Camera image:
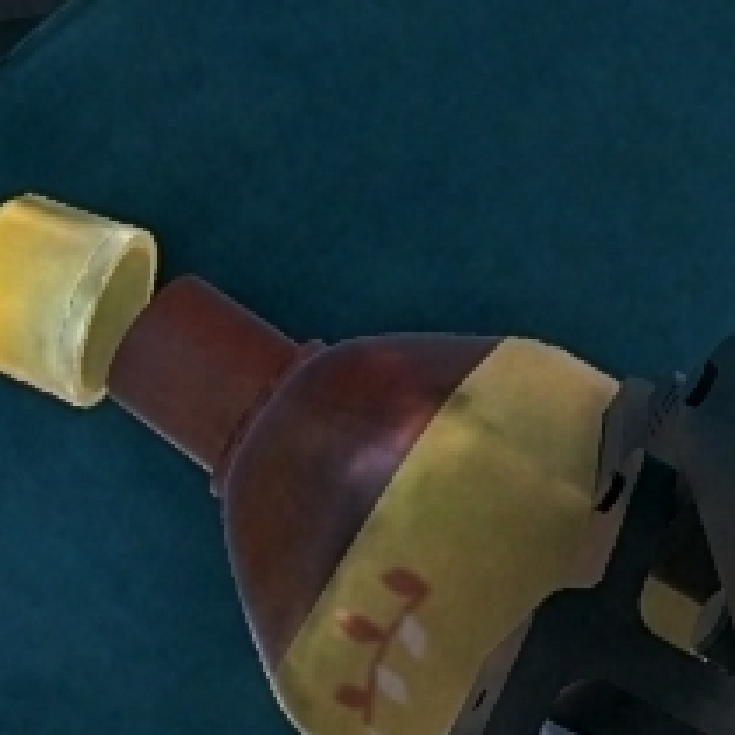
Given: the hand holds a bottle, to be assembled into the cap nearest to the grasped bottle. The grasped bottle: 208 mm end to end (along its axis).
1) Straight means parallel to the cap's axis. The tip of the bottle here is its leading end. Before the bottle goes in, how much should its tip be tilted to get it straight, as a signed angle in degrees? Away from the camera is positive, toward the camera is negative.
-6°
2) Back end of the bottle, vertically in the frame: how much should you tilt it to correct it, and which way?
14°, up
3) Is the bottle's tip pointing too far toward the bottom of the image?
No
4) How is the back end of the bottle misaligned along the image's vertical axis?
Tilted down
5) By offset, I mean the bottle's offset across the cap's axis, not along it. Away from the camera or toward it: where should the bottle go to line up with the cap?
Toward it
